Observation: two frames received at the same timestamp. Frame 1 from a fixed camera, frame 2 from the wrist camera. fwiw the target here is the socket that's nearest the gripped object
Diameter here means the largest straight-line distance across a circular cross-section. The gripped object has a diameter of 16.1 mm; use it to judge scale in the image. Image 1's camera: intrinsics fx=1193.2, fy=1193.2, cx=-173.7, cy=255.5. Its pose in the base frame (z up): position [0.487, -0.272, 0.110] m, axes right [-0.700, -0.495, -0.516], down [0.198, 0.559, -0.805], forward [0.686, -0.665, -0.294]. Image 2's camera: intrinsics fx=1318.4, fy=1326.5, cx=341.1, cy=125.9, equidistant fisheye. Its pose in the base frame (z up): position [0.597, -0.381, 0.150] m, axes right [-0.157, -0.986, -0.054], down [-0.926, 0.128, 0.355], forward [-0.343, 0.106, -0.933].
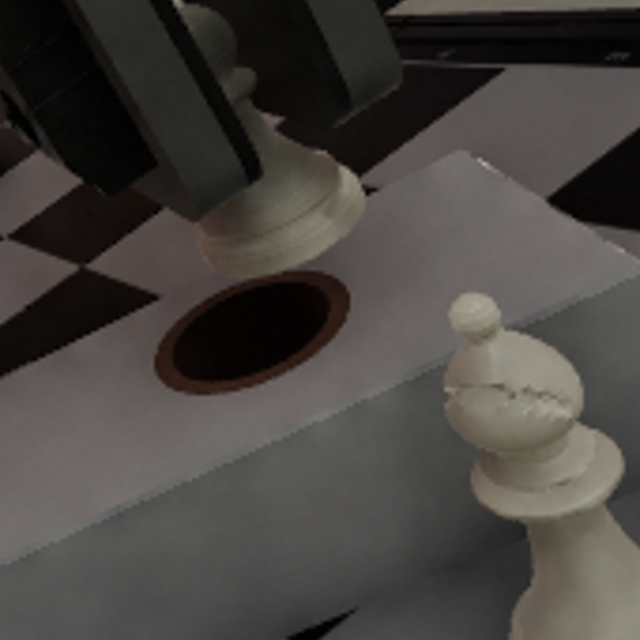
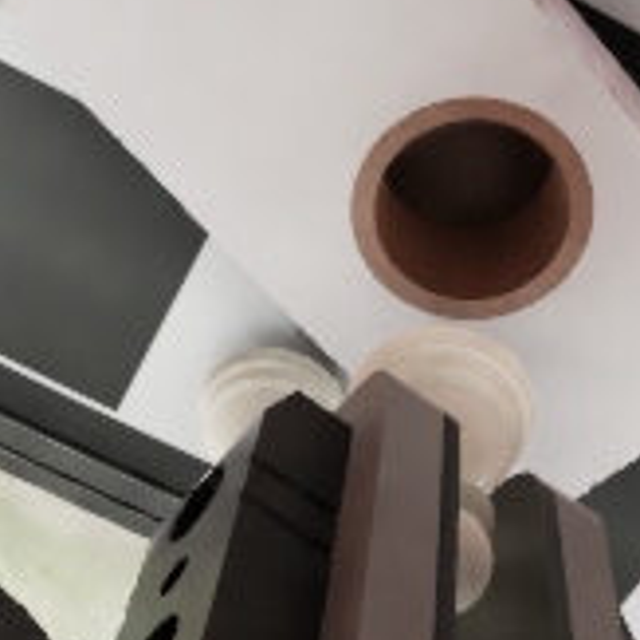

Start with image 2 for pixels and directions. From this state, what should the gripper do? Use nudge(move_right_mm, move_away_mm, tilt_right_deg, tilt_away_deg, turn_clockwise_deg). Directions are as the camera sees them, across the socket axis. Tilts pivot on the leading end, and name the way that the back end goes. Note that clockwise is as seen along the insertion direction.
nudge(3.8, -11.5, 1, 0, 0)
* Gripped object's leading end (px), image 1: (286, 233)
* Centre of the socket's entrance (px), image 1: (248, 330)
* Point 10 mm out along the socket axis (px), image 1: (210, 258)
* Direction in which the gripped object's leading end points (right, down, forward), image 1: [0.53, 0.79, 0.30]
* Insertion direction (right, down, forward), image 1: [0.52, 0.80, 0.29]
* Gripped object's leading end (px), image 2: (439, 402)
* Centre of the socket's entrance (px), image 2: (472, 212)
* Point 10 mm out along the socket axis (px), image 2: (476, 261)
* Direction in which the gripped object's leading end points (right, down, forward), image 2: [0.08, -0.35, 0.93]
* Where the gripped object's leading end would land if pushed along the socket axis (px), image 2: (438, 325)
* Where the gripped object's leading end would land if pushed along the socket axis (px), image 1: (339, 340)
